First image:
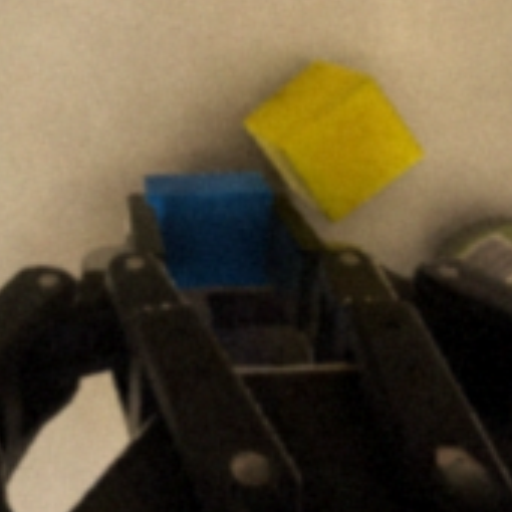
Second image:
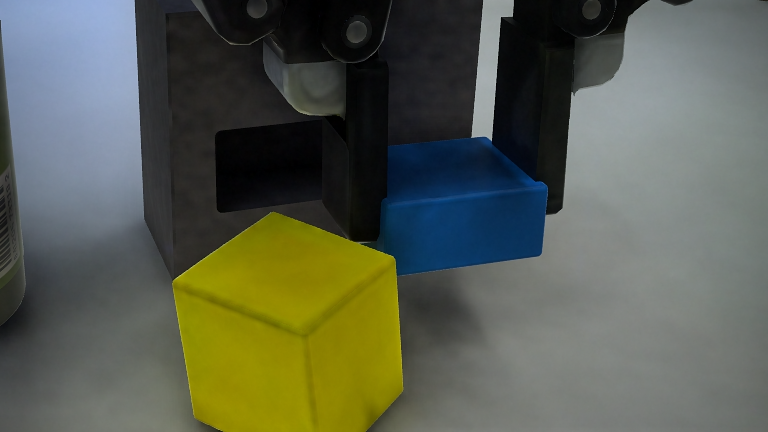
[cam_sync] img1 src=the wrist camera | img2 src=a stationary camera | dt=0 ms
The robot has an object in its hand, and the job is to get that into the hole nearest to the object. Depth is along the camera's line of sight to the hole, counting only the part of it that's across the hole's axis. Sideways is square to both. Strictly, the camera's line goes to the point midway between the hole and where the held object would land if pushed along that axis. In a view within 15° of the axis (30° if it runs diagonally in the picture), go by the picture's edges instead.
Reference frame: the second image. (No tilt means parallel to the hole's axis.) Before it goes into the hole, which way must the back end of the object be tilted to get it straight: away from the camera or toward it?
The back end must be tilted 3° away from the camera.

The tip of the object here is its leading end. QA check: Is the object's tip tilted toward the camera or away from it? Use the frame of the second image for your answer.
The tip is tilted 3° away from the camera.
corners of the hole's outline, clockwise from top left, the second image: (215, 131), (386, 111), (382, 191), (216, 213)

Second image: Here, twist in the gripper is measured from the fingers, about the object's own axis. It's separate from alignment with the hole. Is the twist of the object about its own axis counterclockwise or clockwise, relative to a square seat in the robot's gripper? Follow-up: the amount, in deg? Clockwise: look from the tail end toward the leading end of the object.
clockwise, 2 degrees
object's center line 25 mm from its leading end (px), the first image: (205, 197)
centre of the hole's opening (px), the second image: (302, 162)
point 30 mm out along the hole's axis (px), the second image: (348, 226)
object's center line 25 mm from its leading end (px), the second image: (459, 223)

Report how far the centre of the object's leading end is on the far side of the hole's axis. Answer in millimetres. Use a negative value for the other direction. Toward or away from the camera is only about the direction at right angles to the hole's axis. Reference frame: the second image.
13
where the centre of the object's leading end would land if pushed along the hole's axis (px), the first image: (204, 309)
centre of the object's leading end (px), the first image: (204, 274)
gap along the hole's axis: 12 mm
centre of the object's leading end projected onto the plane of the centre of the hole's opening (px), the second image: (392, 153)
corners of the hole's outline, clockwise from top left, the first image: (204, 293), (323, 288), (349, 322), (216, 328)

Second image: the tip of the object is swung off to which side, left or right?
left

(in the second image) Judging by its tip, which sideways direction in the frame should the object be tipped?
Right
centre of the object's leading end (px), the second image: (411, 176)
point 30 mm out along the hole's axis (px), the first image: (276, 214)

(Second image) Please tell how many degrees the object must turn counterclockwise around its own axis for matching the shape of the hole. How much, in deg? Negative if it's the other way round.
1
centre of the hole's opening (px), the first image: (273, 307)
